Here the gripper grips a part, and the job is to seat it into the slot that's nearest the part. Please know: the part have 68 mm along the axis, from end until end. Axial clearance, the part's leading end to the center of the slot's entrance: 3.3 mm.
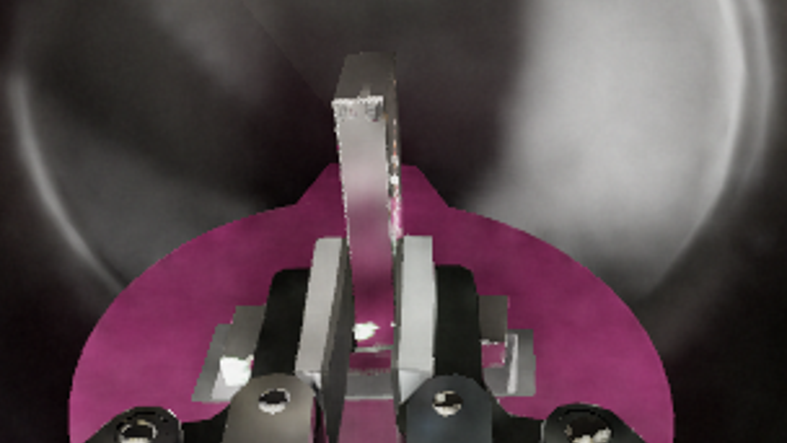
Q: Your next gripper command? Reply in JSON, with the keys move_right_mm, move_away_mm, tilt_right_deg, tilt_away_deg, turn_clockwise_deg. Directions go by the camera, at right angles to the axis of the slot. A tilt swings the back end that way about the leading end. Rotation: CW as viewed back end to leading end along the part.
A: {"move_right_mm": 0.1, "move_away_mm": -0.1, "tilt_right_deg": 5, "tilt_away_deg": 6, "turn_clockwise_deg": 0}
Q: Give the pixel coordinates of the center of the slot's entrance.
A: (369, 364)
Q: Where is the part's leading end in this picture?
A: (369, 353)
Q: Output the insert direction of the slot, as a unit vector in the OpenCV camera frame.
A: [0.00, 0.77, 0.63]
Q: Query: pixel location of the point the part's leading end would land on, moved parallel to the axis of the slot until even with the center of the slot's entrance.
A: (369, 364)
